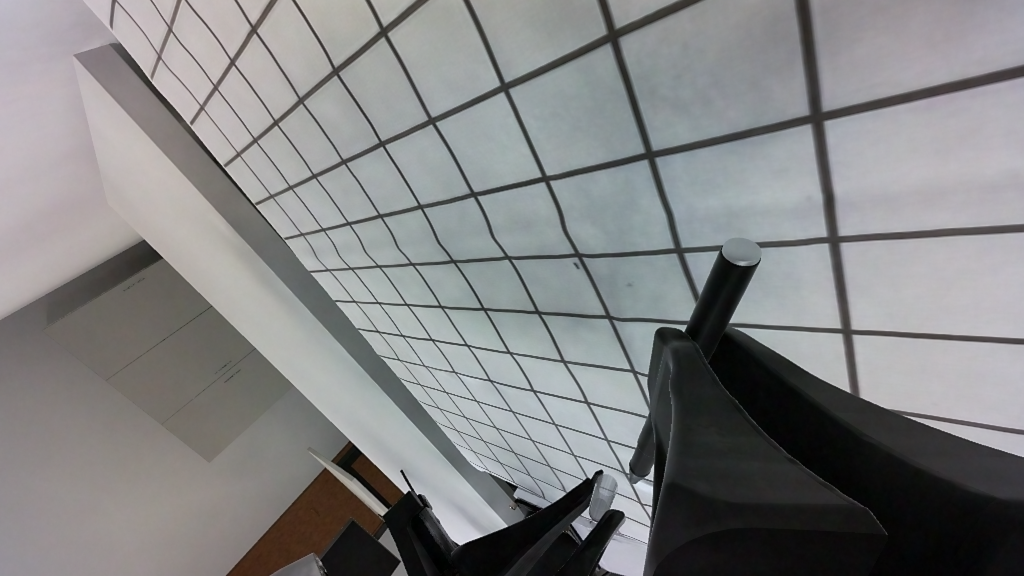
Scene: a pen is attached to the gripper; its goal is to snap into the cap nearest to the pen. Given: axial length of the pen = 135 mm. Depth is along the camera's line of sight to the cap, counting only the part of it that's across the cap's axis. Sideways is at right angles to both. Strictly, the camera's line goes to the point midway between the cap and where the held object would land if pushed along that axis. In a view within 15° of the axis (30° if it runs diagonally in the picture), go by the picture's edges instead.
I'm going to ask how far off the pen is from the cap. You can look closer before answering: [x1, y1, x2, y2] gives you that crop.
[590, 420, 690, 520]
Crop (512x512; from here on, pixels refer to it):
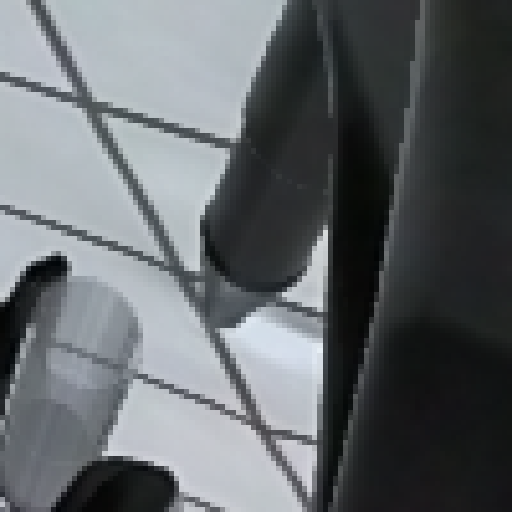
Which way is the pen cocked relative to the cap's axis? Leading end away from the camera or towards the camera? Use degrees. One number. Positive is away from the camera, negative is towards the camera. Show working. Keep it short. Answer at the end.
Leading end at (222,308)
30 mm back along its center line: (289,165)
If it were straight, that would be at (285,169)
The difference has a component of 5.9 px away from the camera
At about 12.45 px/mm, that's 5.9 / 12.45 = 0.5 mm
Its tail end leans asin(0.5 / 30) = 1° that way, so its leading end points towards the camera
Answer: -1
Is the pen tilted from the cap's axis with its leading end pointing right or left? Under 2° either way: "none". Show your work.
Leading end at (222,308)
30 mm back along its center line: (289,165)
If it were straight, that would be at (285,169)
The difference has a component of 2.1 px right
At about 14.62 px/mm, that's 2.1 / 14.62 = 0.1 mm
Its tail end leans asin(0.1 / 30) = 0° that way
Answer: none
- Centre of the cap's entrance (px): (86,333)
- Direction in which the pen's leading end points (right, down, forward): [0.04, 0.68, 0.73]
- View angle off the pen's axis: 22°
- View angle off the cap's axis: 20°
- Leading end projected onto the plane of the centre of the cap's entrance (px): (209,335)
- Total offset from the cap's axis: 10.6 mm
